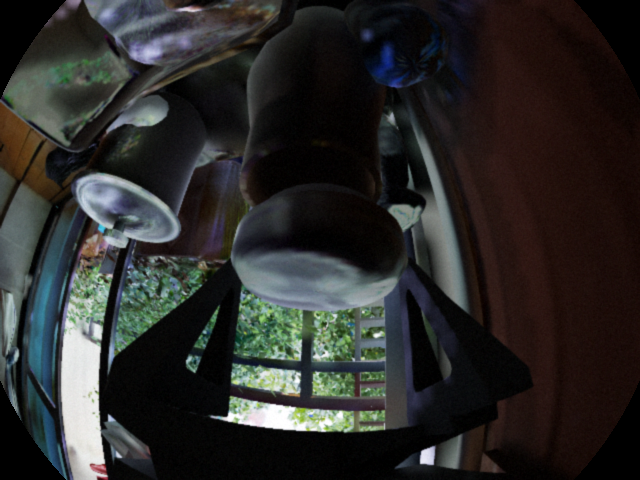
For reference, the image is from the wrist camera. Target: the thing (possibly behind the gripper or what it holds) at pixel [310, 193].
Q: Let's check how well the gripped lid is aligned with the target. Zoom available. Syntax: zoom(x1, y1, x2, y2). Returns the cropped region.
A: zoom(180, 90, 420, 330)
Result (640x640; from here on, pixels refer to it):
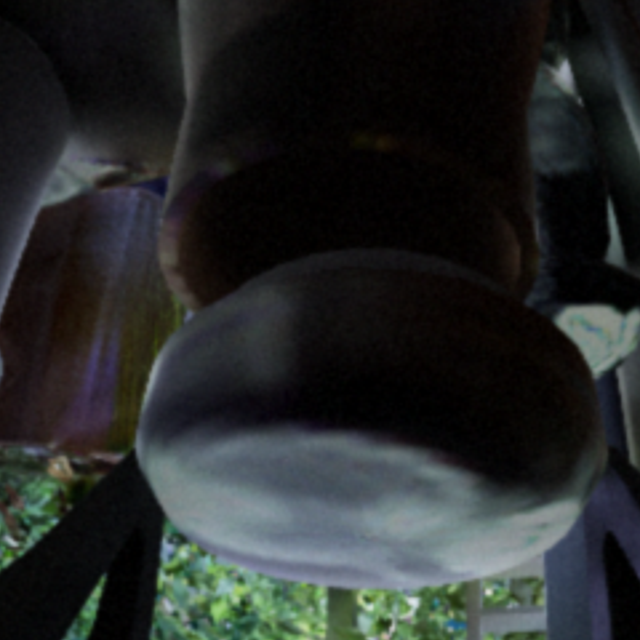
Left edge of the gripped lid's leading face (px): [206, 368]
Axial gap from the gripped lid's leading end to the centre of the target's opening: 22 mm
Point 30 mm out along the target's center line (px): [341, 406]
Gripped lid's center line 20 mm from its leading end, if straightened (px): [371, 472]
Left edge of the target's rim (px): [179, 273]
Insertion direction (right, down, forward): [0.02, -0.90, 0.43]
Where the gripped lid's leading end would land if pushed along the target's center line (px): [375, 281]
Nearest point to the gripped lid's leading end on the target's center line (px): [342, 369]
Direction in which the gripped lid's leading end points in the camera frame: [0.02, -0.83, 0.56]
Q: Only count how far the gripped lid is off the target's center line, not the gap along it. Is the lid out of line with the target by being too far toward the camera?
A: No
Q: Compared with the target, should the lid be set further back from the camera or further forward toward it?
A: Further forward
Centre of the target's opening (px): [347, 275]
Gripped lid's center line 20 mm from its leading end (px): [371, 465]
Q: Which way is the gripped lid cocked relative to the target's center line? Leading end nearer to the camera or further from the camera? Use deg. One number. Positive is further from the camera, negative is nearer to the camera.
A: 9
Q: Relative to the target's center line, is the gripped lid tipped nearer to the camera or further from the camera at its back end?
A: Nearer
